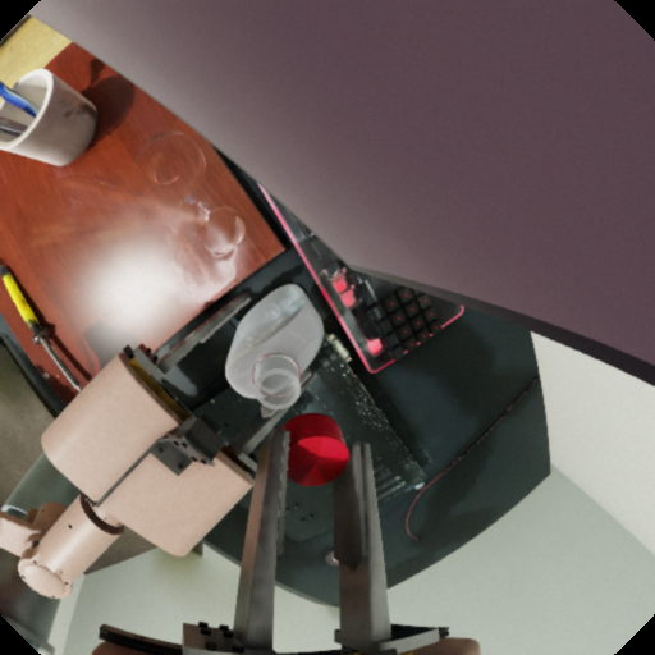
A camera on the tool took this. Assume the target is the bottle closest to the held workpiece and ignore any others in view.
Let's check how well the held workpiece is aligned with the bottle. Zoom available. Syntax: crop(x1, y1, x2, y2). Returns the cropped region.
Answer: crop(190, 350, 340, 500)
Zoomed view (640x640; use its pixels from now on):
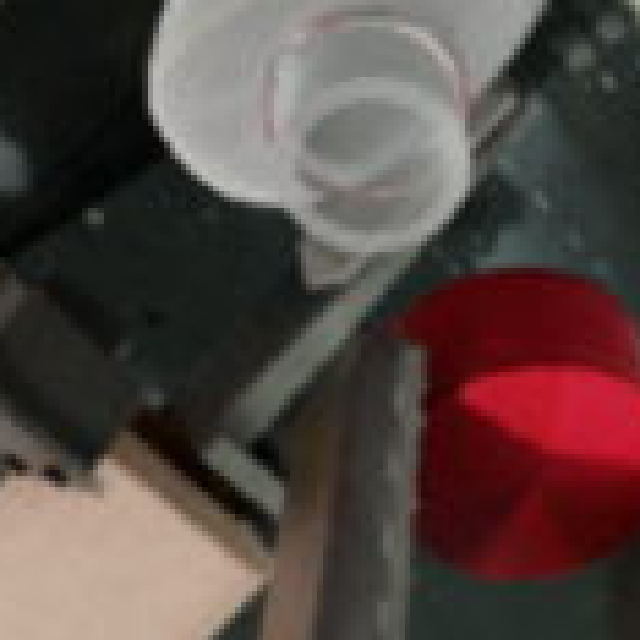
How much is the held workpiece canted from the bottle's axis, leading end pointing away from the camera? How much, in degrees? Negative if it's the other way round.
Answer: 0
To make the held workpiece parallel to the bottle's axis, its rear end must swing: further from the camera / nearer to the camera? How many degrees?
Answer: 0°
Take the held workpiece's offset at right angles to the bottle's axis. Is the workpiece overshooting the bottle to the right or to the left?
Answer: right
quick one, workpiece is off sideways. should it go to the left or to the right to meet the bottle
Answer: to the left
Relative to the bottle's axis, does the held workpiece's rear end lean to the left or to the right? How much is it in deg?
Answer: left, 1°
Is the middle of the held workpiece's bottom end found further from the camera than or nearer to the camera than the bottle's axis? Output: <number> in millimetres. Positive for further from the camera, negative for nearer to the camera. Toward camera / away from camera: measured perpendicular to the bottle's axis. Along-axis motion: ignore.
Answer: 14
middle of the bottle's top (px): (372, 168)
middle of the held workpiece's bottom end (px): (510, 379)
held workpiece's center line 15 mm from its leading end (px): (532, 466)
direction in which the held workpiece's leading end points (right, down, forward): [-0.20, -0.28, 0.94]
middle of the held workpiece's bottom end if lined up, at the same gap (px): (387, 293)
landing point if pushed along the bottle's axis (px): (476, 248)
